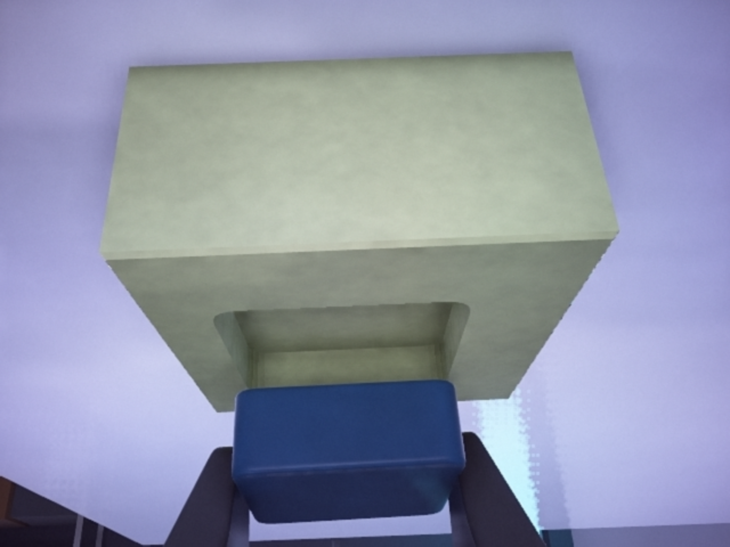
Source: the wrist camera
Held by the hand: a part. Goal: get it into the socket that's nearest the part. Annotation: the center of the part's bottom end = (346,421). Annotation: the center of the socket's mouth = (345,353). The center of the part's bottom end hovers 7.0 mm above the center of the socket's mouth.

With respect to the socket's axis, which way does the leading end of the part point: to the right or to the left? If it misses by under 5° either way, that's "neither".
neither
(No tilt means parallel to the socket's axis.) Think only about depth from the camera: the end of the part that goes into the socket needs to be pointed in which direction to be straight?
Toward the camera
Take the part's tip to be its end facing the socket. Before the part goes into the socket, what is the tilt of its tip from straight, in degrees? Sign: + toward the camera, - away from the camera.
-5°
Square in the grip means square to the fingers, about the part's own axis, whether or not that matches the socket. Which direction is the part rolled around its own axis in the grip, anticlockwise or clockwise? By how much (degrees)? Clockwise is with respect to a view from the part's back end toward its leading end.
1° clockwise
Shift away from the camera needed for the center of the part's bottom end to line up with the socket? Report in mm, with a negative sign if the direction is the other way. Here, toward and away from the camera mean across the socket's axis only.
-12.1
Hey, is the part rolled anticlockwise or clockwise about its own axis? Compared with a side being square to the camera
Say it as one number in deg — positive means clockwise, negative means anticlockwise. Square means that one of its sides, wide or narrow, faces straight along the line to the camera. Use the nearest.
1
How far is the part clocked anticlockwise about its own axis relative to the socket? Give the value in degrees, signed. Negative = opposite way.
-1
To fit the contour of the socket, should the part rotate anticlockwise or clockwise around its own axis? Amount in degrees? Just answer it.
1° anticlockwise
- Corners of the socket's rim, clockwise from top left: (207,312), (474,300), (445,384), (249,393)
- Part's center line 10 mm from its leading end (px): (349,484)
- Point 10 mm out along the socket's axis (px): (347,419)
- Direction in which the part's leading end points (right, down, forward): [-0.06, -0.84, 0.54]
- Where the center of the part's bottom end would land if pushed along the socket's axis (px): (345,379)
